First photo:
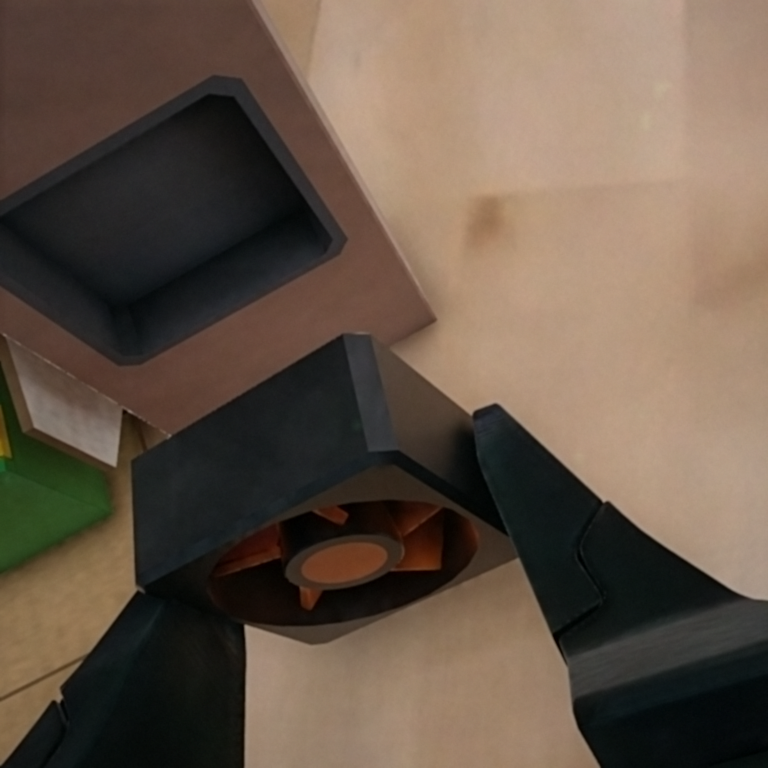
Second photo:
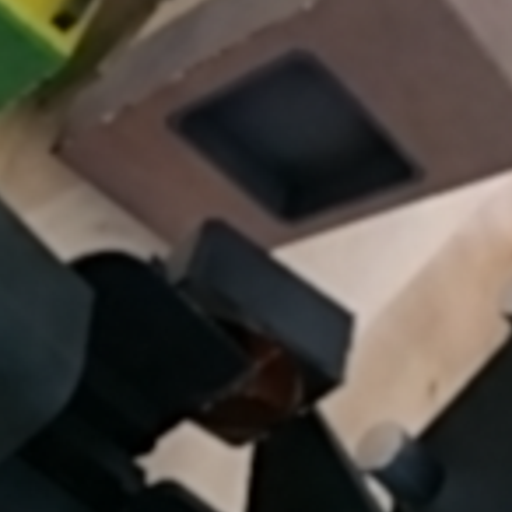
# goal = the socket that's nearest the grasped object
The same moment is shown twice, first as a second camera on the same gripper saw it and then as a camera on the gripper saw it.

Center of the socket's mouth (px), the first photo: [170, 244]
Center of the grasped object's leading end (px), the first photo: [323, 448]
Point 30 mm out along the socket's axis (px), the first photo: [225, 397]
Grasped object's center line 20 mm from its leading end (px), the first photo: [345, 570]
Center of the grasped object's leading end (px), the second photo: [236, 309]
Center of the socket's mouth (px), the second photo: [293, 147]
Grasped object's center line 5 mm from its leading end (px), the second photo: [231, 325]
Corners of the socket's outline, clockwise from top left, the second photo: [169, 122], [303, 54], [420, 175], [286, 223]
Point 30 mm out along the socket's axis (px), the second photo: [263, 248]
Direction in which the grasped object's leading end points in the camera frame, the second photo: [0.16, -0.73, 0.67]
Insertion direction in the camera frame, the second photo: [0.20, -0.85, 0.50]
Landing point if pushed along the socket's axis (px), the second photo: [274, 182]
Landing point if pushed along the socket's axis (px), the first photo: [247, 261]
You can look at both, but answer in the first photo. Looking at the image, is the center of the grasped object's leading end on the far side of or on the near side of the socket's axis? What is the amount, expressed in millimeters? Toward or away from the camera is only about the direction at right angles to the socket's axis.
Far side, 11 mm
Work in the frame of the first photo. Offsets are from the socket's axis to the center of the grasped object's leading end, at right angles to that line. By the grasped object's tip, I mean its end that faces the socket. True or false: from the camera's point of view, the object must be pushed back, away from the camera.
False
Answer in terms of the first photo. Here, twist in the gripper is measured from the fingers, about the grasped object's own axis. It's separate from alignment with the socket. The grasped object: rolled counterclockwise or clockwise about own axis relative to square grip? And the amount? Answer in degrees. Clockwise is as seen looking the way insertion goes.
Counterclockwise, 10.0°
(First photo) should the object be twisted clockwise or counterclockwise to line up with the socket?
clockwise
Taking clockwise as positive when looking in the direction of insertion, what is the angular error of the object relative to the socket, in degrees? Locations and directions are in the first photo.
-12.7°
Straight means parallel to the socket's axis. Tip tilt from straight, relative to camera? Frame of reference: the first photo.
6.9° away from the camera.
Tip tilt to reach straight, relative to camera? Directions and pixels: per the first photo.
6.9° toward the camera.
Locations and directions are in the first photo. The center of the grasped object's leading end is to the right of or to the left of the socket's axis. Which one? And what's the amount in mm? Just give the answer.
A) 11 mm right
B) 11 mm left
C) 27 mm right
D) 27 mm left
A
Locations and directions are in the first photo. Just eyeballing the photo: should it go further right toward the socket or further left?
It should go further left.
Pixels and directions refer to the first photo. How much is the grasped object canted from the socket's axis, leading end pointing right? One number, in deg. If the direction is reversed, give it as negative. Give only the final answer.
10.0
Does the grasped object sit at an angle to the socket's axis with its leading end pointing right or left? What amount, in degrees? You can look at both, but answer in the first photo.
Right, 10.0°
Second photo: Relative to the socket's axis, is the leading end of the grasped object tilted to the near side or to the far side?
Far side
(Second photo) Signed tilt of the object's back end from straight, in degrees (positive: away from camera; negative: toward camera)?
-12.1°
